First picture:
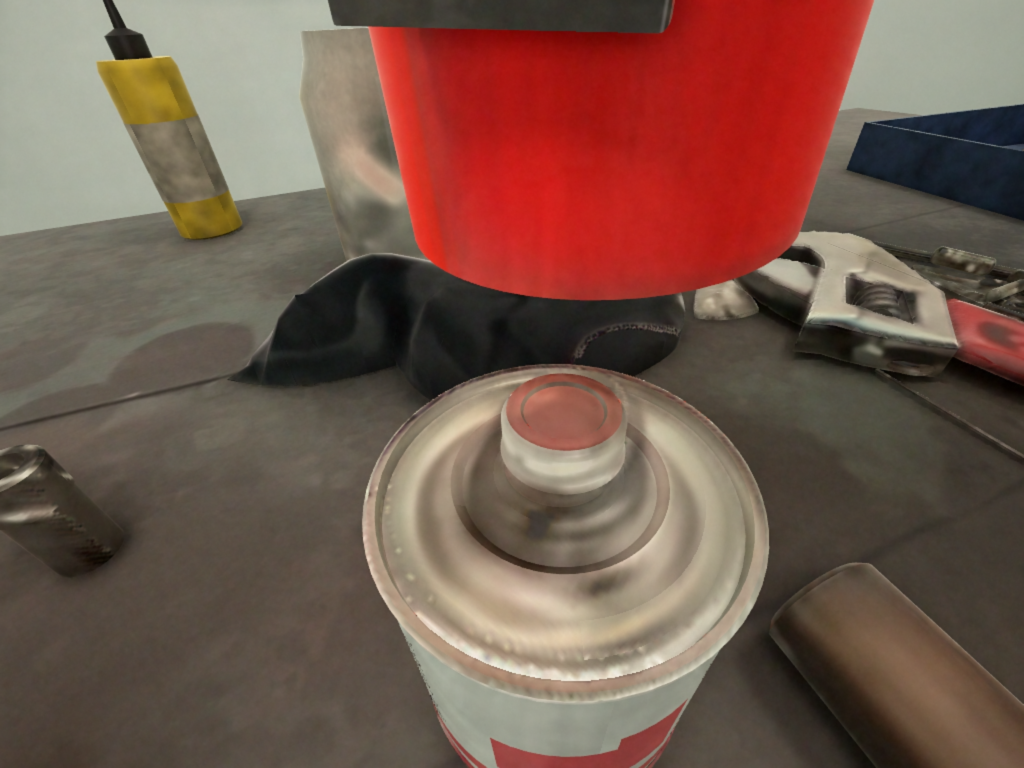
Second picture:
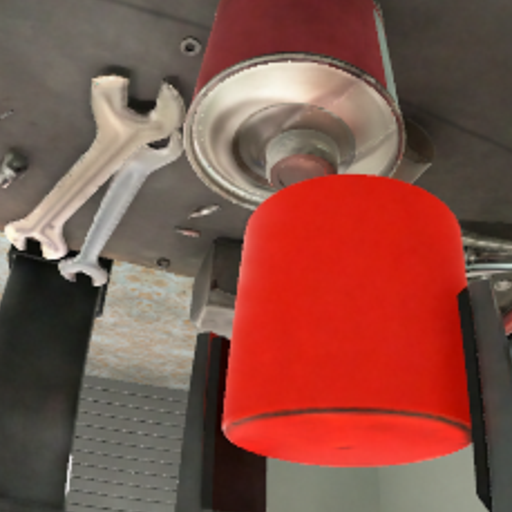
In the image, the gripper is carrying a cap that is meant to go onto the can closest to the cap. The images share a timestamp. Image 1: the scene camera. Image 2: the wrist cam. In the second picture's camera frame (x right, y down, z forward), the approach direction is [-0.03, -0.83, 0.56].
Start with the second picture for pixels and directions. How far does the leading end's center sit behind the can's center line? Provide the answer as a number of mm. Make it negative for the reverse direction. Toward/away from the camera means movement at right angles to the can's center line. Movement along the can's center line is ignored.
-4.8

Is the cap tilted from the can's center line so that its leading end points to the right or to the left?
right

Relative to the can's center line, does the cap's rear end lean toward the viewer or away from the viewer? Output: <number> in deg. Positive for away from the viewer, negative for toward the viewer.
0
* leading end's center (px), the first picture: [595, 205]
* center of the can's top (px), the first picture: [563, 408]
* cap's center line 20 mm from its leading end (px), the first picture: [601, 46]
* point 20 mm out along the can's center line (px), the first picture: [567, 306]
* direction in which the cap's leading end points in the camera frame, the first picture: [0.09, 0.75, 0.65]
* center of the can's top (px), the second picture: [302, 177]
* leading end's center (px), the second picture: [353, 248]
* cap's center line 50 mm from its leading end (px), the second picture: [351, 439]
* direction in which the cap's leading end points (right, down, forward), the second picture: [0.02, -0.82, 0.57]
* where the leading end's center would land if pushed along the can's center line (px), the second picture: [347, 164]
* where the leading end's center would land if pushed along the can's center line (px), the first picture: [584, 361]

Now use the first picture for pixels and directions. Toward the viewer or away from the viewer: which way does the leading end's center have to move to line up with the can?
toward

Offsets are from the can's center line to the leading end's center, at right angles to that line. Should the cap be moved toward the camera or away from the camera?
toward the camera

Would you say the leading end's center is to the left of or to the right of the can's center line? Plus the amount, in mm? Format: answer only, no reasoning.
right, 3.4 mm

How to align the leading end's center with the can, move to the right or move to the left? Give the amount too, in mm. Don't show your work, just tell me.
left, 3.4 mm
